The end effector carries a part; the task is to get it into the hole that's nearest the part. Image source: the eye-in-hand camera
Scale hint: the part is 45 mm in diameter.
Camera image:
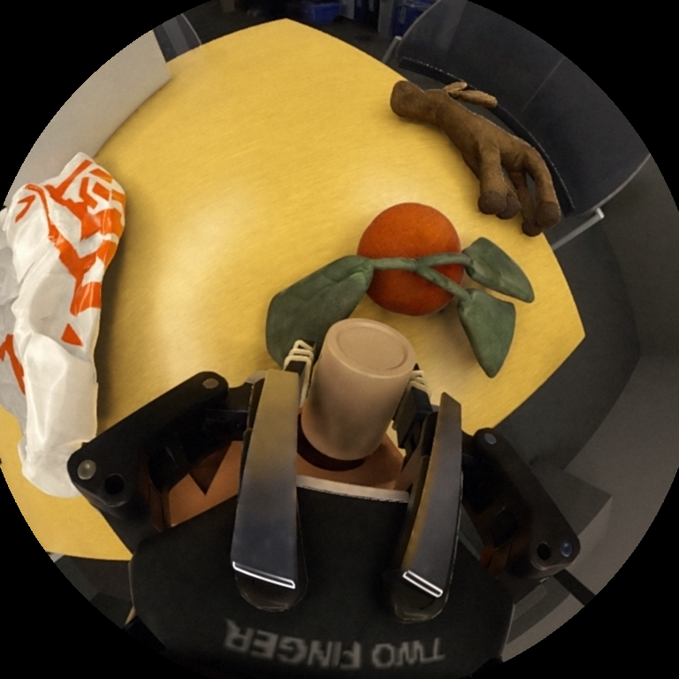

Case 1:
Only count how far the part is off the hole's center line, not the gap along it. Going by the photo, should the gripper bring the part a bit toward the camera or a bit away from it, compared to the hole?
A bit toward the camera, 5 mm.
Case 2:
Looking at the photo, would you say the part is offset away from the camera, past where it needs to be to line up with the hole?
Yes
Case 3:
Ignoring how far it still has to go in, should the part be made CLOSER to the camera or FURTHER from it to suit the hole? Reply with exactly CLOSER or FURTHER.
CLOSER
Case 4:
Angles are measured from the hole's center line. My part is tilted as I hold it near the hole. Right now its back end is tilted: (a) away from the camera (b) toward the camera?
b
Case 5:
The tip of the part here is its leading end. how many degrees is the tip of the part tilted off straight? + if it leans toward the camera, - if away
-9°
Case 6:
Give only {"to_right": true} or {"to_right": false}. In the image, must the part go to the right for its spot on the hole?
{"to_right": false}
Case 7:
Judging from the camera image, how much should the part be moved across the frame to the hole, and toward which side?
3 mm toward the left
